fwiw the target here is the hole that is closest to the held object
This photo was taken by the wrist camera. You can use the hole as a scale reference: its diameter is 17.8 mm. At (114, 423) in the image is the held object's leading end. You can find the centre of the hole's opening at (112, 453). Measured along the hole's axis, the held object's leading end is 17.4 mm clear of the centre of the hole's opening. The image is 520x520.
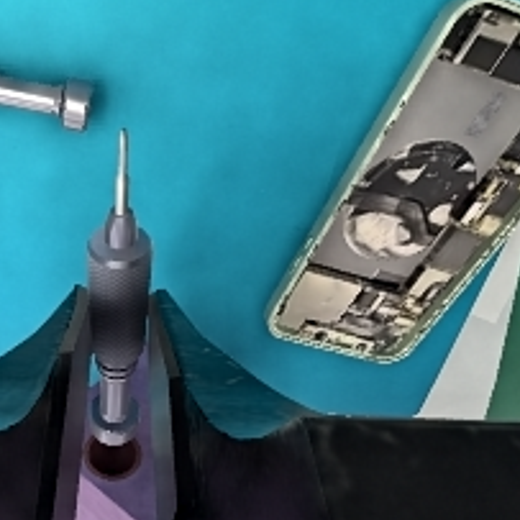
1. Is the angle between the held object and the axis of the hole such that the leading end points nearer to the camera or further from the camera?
Further

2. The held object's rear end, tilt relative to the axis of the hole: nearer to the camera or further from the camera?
Nearer

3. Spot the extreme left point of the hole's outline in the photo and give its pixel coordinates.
(88, 452)

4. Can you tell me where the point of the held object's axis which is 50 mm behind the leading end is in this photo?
(117, 331)

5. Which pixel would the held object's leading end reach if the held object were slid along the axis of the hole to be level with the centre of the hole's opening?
(112, 454)

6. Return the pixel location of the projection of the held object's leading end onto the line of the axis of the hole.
(114, 422)
